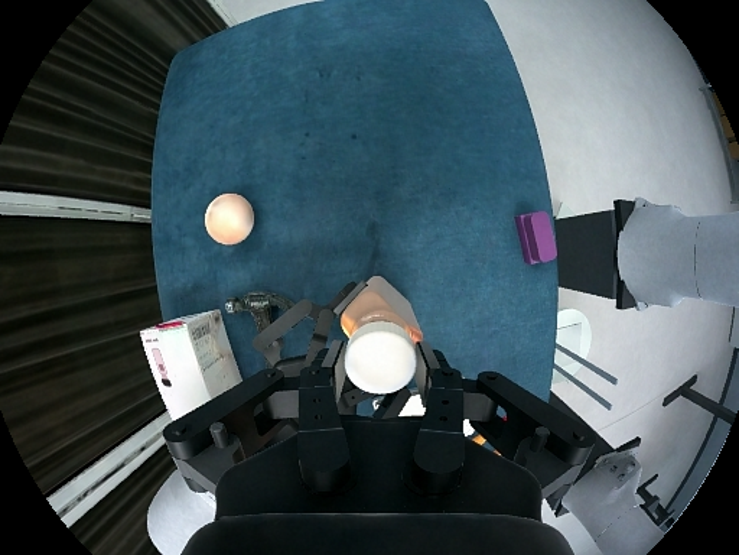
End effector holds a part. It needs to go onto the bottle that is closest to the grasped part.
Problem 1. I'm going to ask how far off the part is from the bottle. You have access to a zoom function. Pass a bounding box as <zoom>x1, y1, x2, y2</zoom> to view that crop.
<zoom>310, 300, 460, 450</zoom>
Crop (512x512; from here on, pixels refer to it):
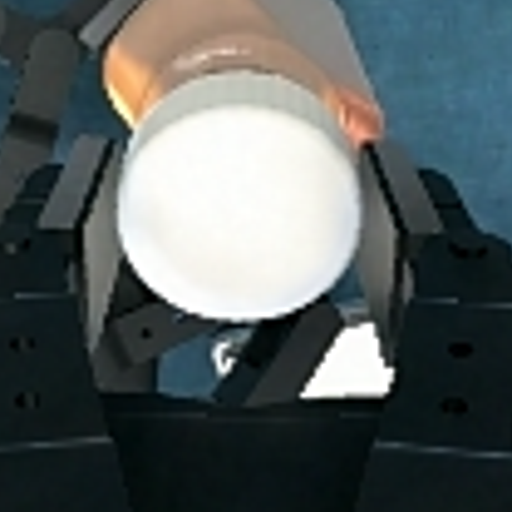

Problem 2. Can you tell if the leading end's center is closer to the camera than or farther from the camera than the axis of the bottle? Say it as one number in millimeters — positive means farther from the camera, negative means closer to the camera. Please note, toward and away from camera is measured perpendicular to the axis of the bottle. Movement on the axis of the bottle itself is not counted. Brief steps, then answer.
Leading end at (240, 178), bottle at (240, 156)
Gap along the axis ≈ 10.5 mm
Pushed straight on, it lands at (241, 158)
Its miss has a component of 1.2 px farther from the camera
Scale that way ≈ 5.07 px/mm
Offset = 1.2 / 5.07 = 0.2 mm
Answer: 0.2

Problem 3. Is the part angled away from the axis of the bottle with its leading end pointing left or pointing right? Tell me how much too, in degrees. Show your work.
Leading end at (240, 178)
10 mm back along its center line: (240, 207)
If it were straight, that would be at (238, 200)
The difference has a component of 1.8 px right
At about 6.08 px/mm, that's 1.8 / 6.08 = 0.3 mm
Its back end leans asin(0.3 / 10) = 2° that way, so its leading end points left
Answer: 2° left

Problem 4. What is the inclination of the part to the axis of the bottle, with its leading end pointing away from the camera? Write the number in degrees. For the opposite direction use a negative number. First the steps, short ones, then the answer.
Leading end at (240, 178)
10 mm back along its center line: (240, 207)
If it were straight, that would be at (238, 200)
The difference has a component of 7.6 px farther from the camera
At about 5.58 px/mm, that's 7.6 / 5.58 = 1.4 mm
Its back end leans asin(1.4 / 10) = 8° that way, so its leading end points closer to the camera
Answer: -8

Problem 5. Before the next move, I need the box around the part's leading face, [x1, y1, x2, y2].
[123, 69, 355, 273]

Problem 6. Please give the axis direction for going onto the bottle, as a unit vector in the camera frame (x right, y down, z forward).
[0.07, -0.09, 0.99]

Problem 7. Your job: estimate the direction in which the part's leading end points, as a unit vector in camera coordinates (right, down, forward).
[0.04, -0.23, 0.97]
